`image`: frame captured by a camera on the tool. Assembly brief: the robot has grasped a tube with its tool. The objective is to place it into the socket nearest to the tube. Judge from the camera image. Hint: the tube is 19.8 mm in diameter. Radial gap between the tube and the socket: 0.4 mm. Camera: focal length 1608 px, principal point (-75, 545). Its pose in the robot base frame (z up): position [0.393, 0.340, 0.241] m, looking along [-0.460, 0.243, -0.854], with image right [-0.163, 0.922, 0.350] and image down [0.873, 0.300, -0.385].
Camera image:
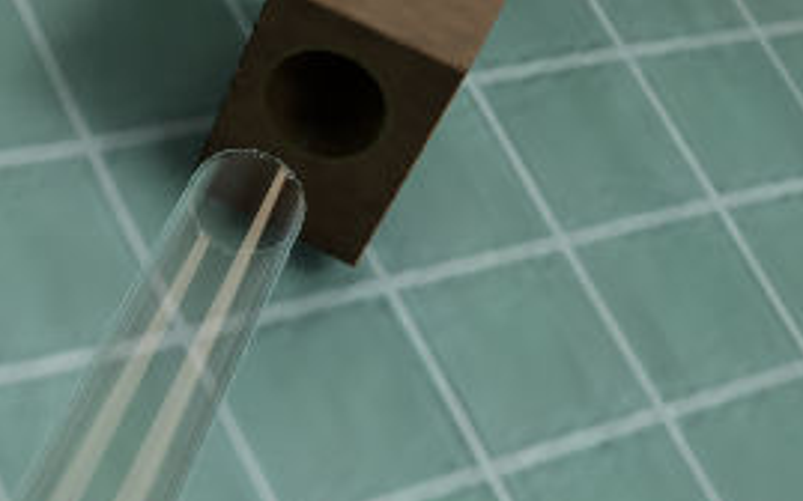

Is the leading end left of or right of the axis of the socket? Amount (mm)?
Left, 3 mm
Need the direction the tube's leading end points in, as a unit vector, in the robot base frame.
[-0.92, 0.33, -0.23]
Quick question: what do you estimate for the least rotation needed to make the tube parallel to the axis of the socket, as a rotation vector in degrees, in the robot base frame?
[4, 13, 0]
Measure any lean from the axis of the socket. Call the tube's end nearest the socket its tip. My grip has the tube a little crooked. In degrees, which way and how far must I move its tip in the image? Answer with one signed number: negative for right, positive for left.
-2°
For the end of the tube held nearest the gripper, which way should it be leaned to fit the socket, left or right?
left
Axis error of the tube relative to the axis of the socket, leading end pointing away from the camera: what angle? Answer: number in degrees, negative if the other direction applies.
13
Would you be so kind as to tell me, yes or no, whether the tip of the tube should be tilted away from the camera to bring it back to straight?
No
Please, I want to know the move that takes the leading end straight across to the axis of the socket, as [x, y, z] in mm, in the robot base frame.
[0.3, 0.8, 13.6]
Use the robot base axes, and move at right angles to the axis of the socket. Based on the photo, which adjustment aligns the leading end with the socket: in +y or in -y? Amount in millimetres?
+y, 1 mm
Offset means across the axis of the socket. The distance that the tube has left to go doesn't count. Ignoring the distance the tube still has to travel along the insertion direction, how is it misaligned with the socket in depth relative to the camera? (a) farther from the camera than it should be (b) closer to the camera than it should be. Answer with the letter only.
a
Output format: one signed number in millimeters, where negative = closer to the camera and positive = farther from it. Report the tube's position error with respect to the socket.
13
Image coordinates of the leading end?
(245, 202)
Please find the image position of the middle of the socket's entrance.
(324, 105)
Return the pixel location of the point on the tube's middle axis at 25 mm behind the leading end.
(208, 277)
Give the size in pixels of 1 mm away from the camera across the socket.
5.0
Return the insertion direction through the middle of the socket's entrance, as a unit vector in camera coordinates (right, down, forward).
[0.46, -0.72, 0.52]
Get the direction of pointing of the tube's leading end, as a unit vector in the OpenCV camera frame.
[0.37, -0.61, 0.70]
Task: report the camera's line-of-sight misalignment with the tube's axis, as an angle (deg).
30 degrees
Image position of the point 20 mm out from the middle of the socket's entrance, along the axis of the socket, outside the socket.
(281, 178)
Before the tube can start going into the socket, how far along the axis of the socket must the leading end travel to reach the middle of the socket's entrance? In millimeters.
14 mm
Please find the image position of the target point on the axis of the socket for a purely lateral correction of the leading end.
(294, 157)
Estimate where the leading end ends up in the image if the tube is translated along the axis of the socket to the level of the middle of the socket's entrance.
(276, 151)
